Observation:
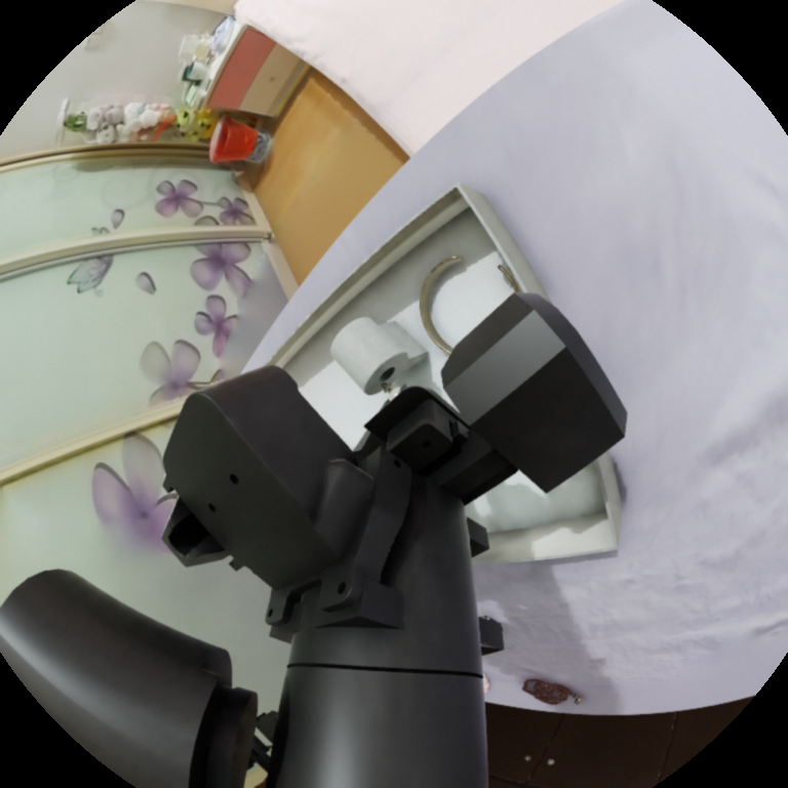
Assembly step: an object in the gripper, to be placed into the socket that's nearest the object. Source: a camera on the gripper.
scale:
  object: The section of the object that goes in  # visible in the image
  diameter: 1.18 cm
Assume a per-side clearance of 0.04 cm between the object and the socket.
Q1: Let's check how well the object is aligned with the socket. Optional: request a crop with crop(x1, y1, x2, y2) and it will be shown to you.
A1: crop(320, 320, 430, 430)
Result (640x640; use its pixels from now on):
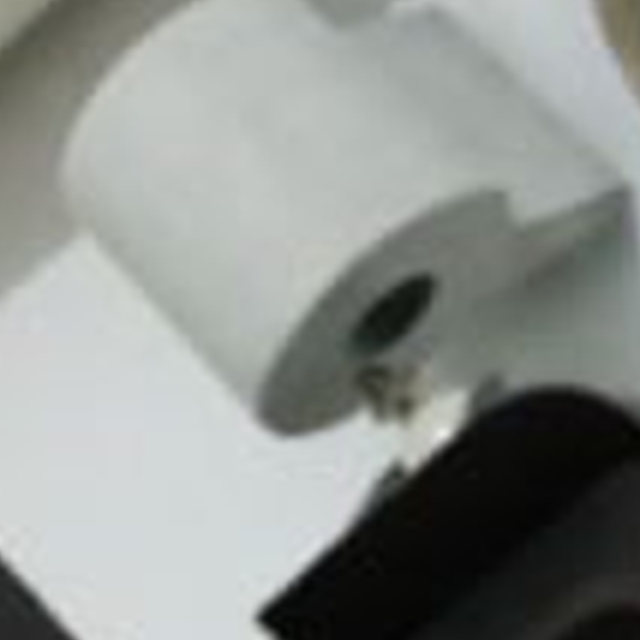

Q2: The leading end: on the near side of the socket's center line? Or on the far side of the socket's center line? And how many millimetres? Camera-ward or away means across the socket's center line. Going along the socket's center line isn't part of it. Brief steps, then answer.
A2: Leading end at [364, 371], socket at [390, 318]
Gap along the axis ≈ 1.3 mm
Pushed straight in, it lands at [356, 363]
Its miss has a component of 8.7 px to the far side
Scale that way ≈ 3.4 px/mm
Offset = 8.7 / 3.4 = 2.6 mm
=> Far side, 2.6 mm

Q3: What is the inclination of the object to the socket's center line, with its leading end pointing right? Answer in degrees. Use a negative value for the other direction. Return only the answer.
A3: -7
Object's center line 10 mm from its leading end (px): [434, 428]
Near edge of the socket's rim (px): [375, 301]
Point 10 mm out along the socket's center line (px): [452, 383]
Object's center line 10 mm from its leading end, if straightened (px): [425, 436]
